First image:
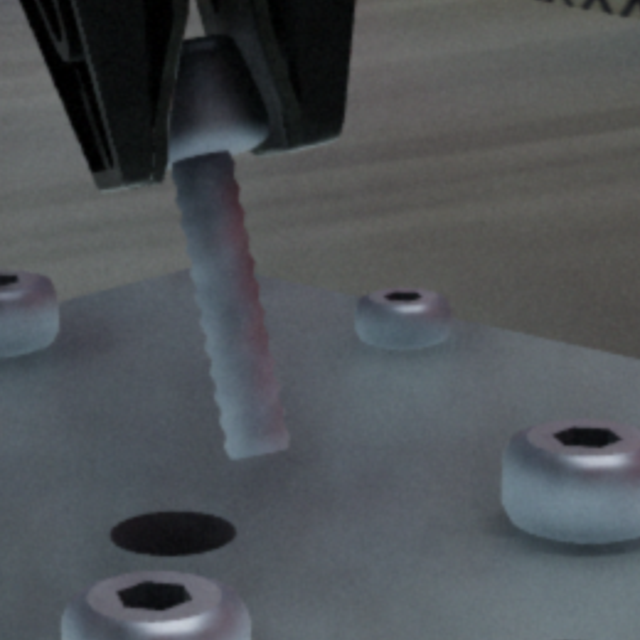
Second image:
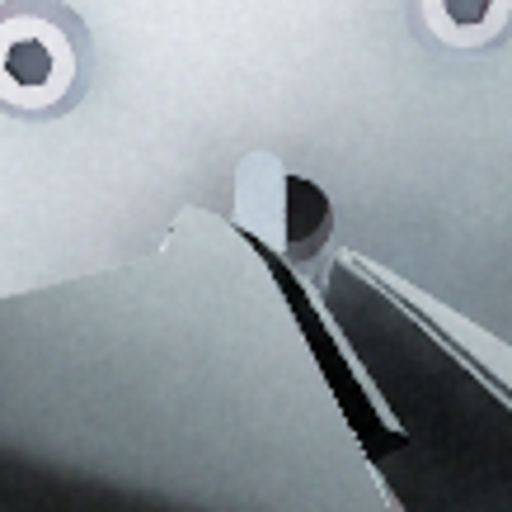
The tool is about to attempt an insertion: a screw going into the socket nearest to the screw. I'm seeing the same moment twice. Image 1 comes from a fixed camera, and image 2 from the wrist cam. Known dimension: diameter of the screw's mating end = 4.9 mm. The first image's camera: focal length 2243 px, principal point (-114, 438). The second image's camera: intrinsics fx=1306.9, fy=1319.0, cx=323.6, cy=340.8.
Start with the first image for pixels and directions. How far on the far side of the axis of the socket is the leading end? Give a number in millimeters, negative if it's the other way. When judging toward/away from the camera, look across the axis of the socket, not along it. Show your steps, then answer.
The first image: leading end at (259, 453), socket at (172, 533)
The second image: leading end at (260, 168), socket at (288, 220)
Let g be the gap along the axis, d the offset away from the first image's camera, and s the offset to the right in the first image
s ≈ 6.8 mm
In the first image it looks 5.8 mm out along the axis: 0.93 g + 0.36 d - 0.01 s = 5.8
In the second image it looks -2.1 mm across the axis (right is positive): -0.69 d - 0.73 s = -2.1
Solving: g = 7.9 mm, d = -4.2 mm
Answer: -4.2
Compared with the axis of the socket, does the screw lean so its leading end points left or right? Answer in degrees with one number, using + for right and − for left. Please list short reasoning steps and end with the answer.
Leading end at (259, 453)
30 mm back along its center line: (182, 67)
If it were straight, that would be at (251, 59)
The difference has a component of 68.4 px left
At about 13.66 px/mm, that's 68.4 / 13.66 = 5.0 mm
Its rear end leans asin(5.0 / 30) = 10° that way, so its leading end points right
Answer: 10
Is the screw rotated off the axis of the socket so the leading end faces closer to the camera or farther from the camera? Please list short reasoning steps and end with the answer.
If it were straight, the screw would be seen about 71° from end-on
It's seen about 88° from end-on
Its rear end leans 88 - 71 = 17° farther from the camera, so its leading end points closer to the camera
Answer: Closer
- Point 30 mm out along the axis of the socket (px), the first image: (160, 160)
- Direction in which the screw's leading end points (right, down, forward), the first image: [0.19, 0.98, -0.01]
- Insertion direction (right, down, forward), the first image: [0.07, 0.95, 0.31]
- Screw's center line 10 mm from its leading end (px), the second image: (259, 223)
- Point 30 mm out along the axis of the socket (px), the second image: (300, 302)
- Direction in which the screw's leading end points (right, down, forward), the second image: [-0.02, -0.63, 0.78]
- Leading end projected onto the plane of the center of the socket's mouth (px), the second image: (259, 153)
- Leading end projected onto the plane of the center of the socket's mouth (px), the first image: (261, 551)
